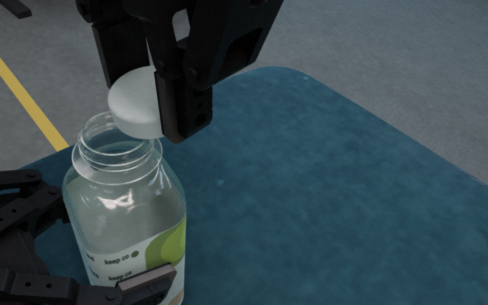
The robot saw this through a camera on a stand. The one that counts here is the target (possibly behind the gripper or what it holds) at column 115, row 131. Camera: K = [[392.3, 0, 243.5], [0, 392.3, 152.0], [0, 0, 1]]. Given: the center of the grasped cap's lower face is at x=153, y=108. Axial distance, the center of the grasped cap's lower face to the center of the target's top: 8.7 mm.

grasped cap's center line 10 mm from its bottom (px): x=149, y=93
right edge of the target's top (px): x=149, y=128
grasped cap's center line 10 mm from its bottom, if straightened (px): x=153, y=92
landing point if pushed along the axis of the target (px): x=154, y=122

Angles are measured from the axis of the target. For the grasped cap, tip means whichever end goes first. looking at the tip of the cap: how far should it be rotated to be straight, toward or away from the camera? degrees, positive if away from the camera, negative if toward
-5.1°

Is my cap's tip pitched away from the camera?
Yes.

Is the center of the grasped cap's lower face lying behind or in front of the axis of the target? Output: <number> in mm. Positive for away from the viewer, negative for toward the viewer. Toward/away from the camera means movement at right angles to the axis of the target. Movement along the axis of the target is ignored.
4

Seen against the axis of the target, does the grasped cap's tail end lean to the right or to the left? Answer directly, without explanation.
left
